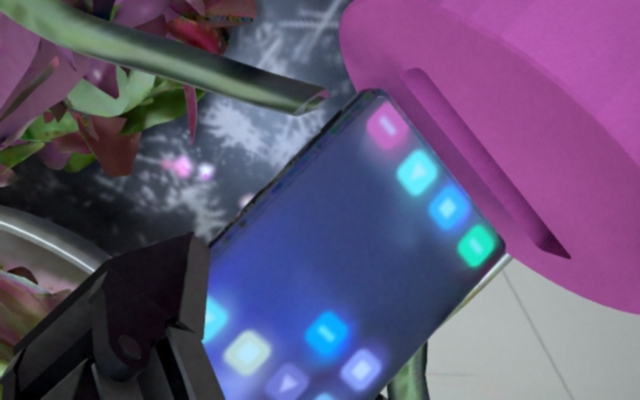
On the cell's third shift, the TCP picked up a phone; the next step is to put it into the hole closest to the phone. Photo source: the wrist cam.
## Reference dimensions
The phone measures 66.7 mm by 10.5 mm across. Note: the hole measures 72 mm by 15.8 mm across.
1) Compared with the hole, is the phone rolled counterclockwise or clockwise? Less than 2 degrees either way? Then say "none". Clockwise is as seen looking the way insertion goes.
Clockwise
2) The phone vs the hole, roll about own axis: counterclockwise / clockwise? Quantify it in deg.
5 degrees clockwise
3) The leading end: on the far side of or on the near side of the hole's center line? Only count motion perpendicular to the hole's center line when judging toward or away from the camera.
Far side
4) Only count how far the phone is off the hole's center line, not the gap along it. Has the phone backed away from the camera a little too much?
Yes
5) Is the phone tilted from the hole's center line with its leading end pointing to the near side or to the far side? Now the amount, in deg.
1 degree to the far side
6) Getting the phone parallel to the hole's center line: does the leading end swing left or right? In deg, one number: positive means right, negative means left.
1
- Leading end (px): (442, 169)
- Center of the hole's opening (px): (486, 168)
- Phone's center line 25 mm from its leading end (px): (384, 231)
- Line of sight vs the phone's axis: 72 degrees
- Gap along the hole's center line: 7.2 mm
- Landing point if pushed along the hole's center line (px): (459, 151)
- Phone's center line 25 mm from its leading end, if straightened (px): (382, 230)
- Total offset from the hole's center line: 9.9 mm
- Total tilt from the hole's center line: 1 degree
